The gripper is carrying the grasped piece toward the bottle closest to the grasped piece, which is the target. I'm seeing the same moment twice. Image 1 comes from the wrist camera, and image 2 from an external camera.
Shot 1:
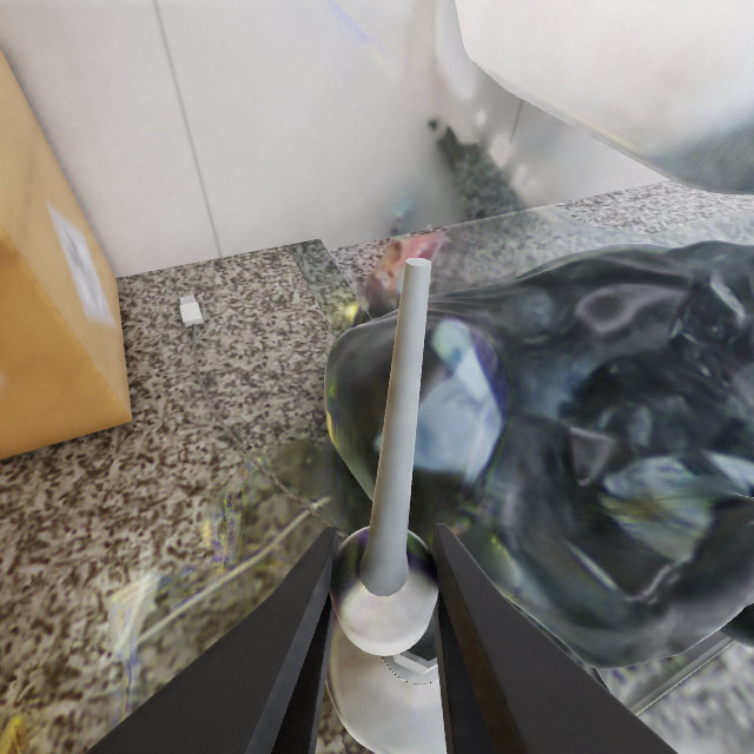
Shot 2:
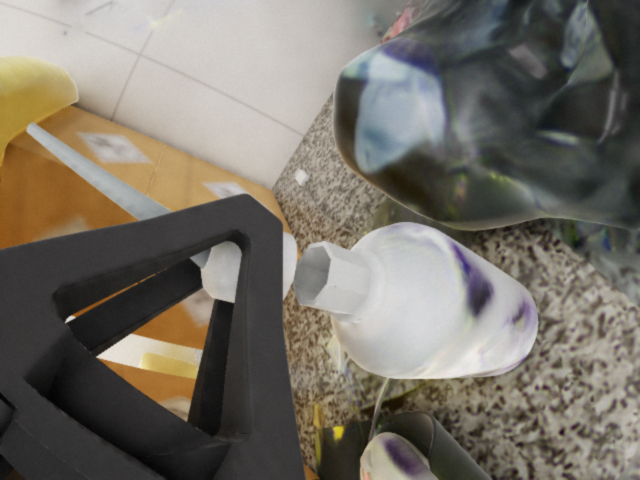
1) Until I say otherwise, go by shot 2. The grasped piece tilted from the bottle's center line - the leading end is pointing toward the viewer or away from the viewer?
toward
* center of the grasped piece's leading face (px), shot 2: x=276, y=271
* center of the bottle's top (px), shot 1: x=425, y=622
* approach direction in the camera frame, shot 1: [-0.05, 0.64, 0.76]
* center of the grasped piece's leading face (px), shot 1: x=384, y=598
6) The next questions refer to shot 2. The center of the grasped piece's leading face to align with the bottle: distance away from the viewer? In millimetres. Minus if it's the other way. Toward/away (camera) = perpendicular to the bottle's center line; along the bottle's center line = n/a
-12
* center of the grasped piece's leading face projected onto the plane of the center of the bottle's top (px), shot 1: x=382, y=603
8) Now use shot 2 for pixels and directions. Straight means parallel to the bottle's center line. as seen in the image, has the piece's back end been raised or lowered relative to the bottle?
it's been lowered.
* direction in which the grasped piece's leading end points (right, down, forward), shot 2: [0.82, 0.29, 0.49]
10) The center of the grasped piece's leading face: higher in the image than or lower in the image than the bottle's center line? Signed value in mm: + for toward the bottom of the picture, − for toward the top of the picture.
3
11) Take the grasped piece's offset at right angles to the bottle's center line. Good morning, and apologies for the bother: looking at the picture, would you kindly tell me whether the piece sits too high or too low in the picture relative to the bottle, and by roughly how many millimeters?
Too low, by 3 mm
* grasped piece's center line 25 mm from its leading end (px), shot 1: x=383, y=567
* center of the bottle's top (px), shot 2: x=311, y=273
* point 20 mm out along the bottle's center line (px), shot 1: x=438, y=604
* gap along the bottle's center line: 5 mm
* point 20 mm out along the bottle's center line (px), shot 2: x=250, y=253
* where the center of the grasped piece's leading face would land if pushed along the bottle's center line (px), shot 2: x=289, y=275
